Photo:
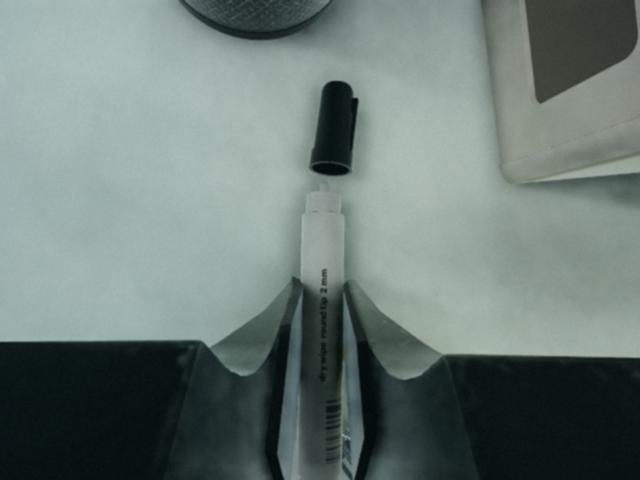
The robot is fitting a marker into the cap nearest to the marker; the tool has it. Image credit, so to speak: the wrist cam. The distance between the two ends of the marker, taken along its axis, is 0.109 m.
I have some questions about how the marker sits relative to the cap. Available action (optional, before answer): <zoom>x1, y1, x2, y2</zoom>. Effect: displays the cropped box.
<zoom>220, 90, 410, 280</zoom>
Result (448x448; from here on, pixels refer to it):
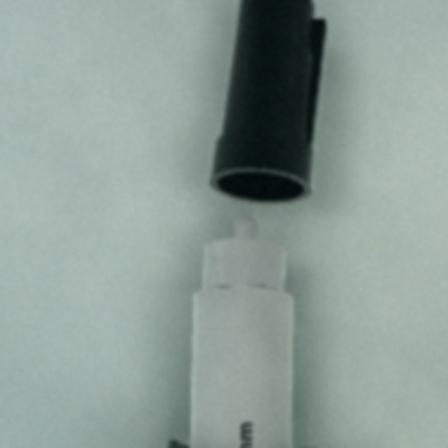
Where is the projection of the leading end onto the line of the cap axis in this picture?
[257, 218]
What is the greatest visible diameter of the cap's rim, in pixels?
87 px
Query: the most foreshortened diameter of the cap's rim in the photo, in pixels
29 px
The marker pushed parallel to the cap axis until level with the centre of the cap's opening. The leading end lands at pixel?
[249, 186]
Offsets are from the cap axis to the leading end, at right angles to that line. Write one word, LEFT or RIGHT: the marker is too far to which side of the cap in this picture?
LEFT
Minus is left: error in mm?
-1.8 mm
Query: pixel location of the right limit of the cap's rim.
[304, 190]
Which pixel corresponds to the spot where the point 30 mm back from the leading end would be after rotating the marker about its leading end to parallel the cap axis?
[229, 404]
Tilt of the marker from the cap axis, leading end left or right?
left
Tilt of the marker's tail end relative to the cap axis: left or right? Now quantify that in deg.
right, 4°
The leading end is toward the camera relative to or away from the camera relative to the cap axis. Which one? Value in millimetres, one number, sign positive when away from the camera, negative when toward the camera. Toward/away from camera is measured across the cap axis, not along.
0.1
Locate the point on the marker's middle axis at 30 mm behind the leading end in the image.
[243, 404]
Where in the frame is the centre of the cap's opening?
[260, 186]
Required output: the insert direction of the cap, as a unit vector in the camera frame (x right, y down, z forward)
[0.09, -0.98, 0.15]
